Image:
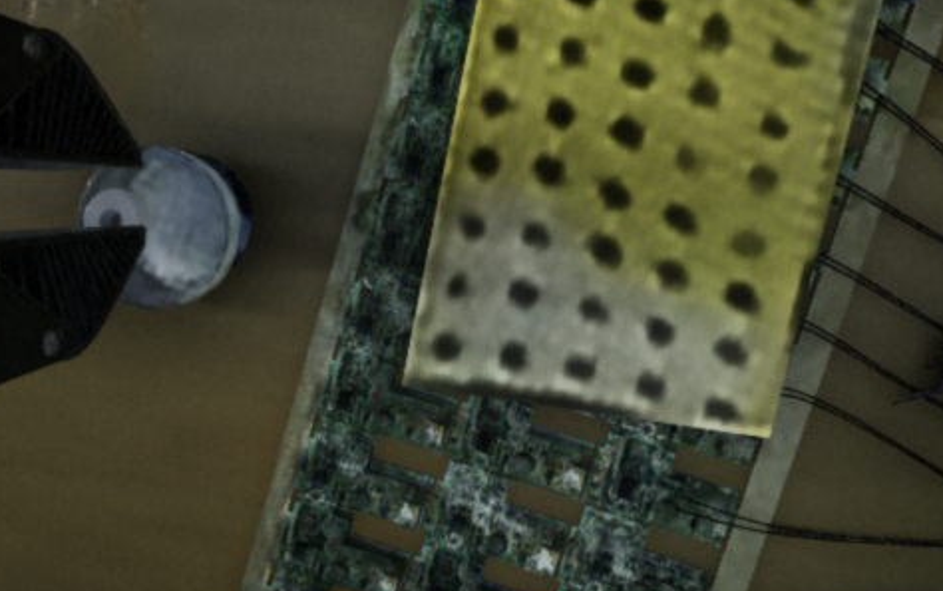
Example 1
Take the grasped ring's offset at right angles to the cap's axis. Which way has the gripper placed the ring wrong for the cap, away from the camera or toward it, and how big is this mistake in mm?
Toward the camera, 7.5 mm.
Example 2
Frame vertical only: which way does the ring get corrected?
Toward the bottom
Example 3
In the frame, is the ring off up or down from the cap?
up
